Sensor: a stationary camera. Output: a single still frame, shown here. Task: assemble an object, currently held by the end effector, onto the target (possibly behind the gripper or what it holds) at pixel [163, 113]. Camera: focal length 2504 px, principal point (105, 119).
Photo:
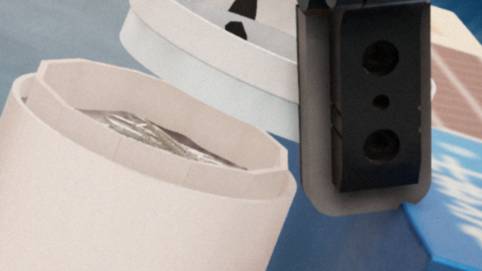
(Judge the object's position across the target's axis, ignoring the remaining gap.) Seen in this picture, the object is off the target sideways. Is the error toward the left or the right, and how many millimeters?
Toward the right, 15.5 mm
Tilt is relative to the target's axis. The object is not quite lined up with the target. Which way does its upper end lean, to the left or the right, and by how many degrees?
To the right, 2°
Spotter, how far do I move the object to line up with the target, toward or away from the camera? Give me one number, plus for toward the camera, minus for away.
+4.6 mm
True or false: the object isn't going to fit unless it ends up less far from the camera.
True
